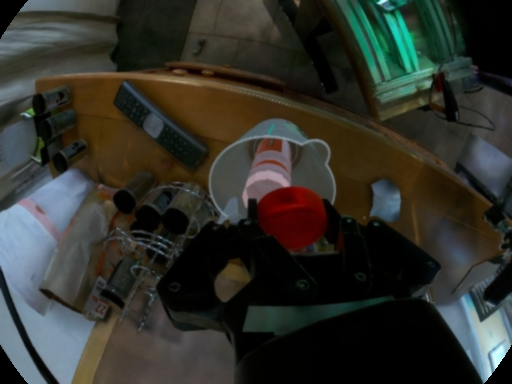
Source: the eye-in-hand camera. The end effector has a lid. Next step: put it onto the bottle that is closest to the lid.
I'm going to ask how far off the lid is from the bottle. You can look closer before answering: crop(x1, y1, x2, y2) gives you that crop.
crop(210, 120, 360, 270)
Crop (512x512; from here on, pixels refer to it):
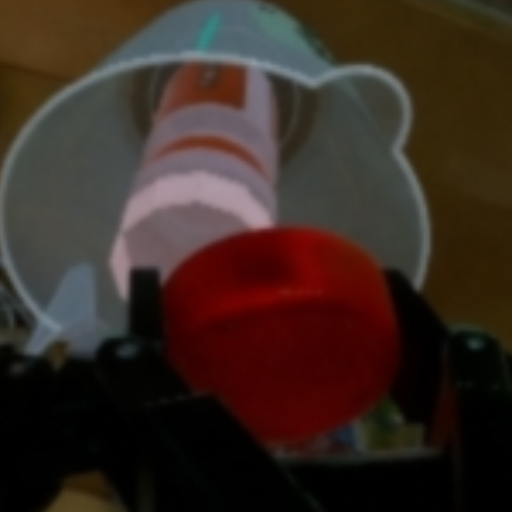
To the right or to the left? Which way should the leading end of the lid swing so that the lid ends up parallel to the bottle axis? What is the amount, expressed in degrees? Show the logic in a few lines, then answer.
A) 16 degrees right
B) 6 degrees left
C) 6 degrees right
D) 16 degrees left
Leading end at (272, 313)
10 mm back along its center line: (276, 347)
If it were straight, that would be at (272, 342)
The difference has a component of 5.0 px to the right
At about 4.48 px/mm, that's 5.0 / 4.48 = 1.1 mm
Its back end leans asin(1.1 / 10) = 6° that way, so its leading end points to the left
So: C
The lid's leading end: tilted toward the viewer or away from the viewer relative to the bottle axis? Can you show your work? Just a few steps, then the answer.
Leading end at (272, 313)
10 mm back along its center line: (276, 347)
If it were straight, that would be at (272, 342)
The difference has a component of 5.1 px away from the viewer
At about 3.37 px/mm, that's 5.1 / 3.37 = 1.5 mm
Its back end leans asin(1.5 / 10) = 9° that way, so its leading end points toward the viewer
So: toward
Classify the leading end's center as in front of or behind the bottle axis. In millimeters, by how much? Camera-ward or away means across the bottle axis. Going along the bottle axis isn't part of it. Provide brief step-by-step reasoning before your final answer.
Leading end at (272, 313), bottle at (192, 270)
Gap along the axis ≈ 36.7 mm
Pushed straight on, it lands at (271, 228)
Its miss has a component of 47.3 px toward the viewer
Scale that way ≈ 2.94 px/mm
Offset = 47.3 / 2.94 = 16.1 mm
So: in front, 16.1 mm
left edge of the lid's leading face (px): (154, 314)
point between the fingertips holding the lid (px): (263, 298)
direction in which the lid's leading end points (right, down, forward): [0.01, -0.68, 0.73]
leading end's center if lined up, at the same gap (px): (179, 357)
